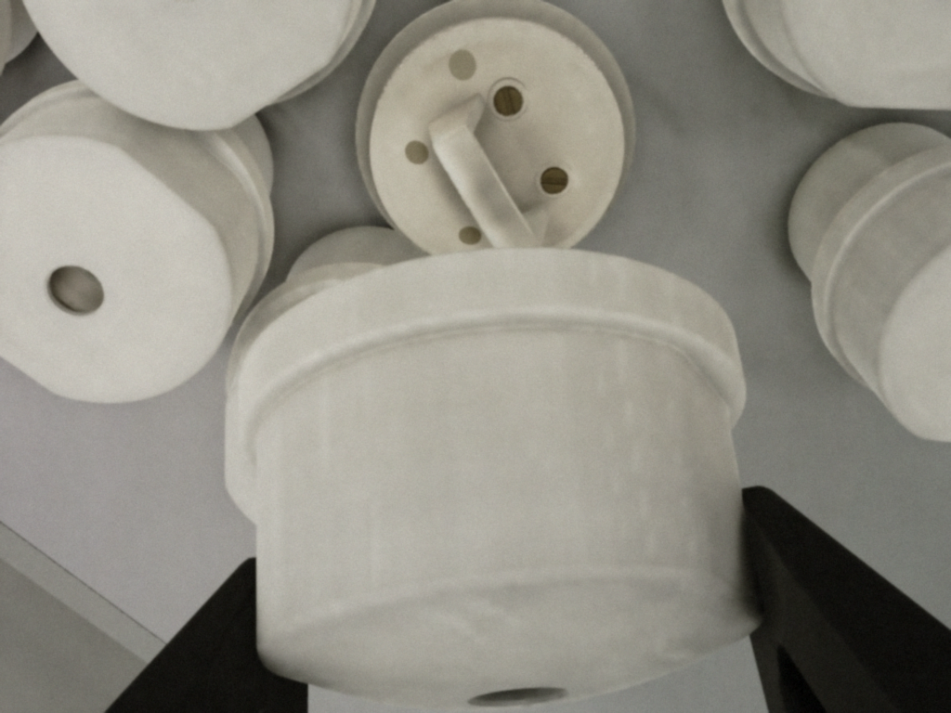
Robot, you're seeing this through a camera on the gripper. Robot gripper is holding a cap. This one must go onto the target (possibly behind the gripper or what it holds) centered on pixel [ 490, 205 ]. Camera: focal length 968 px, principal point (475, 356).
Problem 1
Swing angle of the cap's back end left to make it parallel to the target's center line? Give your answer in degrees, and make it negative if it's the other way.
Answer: 1

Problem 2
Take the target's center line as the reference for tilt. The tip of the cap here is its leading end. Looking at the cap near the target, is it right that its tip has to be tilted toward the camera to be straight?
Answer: No

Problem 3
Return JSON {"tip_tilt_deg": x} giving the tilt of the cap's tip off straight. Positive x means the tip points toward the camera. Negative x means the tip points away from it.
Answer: {"tip_tilt_deg": 33}

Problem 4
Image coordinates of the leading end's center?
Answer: (488, 384)

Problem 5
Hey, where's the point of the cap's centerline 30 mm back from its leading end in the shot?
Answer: (517, 683)

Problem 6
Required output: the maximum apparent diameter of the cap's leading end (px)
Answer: 498 px

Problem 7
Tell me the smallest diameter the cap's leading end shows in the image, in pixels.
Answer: 227 px

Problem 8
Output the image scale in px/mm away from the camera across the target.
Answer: 6.3

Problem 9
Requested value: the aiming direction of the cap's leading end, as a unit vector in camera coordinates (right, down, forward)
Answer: [-0.08, -0.88, 0.47]

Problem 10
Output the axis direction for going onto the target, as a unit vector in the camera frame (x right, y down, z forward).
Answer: [-0.02, -0.49, 0.87]

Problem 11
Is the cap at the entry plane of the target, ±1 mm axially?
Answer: no

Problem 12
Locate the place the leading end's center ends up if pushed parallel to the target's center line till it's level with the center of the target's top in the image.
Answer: (476, 207)
